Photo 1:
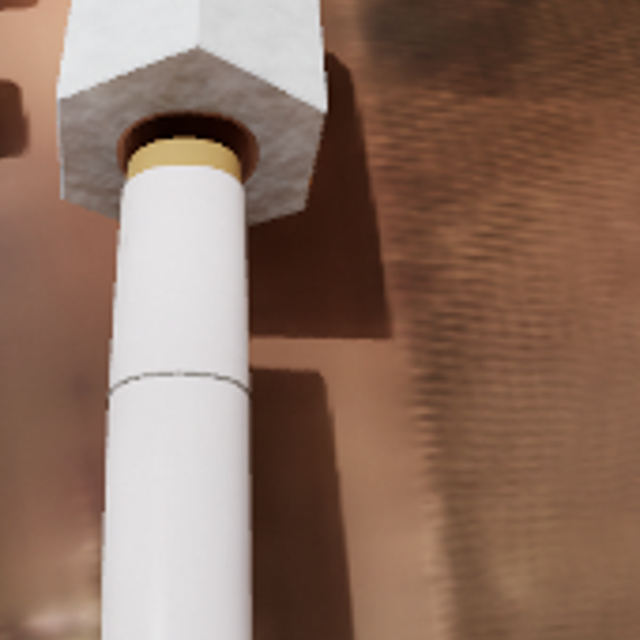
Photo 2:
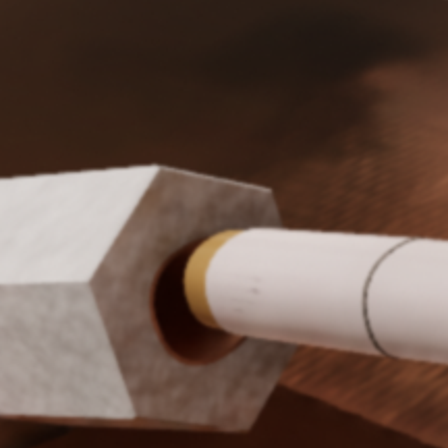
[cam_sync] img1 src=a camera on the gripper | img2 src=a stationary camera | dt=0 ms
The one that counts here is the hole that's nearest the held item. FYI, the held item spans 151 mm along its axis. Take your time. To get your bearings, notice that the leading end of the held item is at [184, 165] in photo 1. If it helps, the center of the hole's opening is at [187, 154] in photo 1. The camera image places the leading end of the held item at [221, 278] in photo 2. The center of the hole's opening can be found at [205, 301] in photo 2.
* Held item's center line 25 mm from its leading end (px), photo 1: [180, 321]
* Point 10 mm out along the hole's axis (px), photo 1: [185, 205]
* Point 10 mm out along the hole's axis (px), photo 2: [251, 300]
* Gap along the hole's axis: 5.9 mm
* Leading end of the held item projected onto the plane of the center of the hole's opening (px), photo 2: [194, 279]
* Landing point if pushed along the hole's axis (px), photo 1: [185, 136]
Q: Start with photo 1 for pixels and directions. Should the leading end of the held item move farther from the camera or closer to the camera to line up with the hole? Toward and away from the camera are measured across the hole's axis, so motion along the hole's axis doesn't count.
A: Farther
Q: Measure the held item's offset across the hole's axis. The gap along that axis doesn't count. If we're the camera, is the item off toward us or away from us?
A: toward us
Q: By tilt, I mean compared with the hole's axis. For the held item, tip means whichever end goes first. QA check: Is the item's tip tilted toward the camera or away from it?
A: The tip is tilted 6° toward the camera.
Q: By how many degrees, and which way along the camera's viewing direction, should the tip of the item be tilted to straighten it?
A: 6° away from the camera
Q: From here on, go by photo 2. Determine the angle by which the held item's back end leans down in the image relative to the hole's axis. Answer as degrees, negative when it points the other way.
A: +5
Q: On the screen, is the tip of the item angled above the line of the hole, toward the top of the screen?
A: Yes
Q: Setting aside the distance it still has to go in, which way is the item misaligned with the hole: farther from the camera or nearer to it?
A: Nearer
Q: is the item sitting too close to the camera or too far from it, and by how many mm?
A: too close to the camera, 1.7 mm
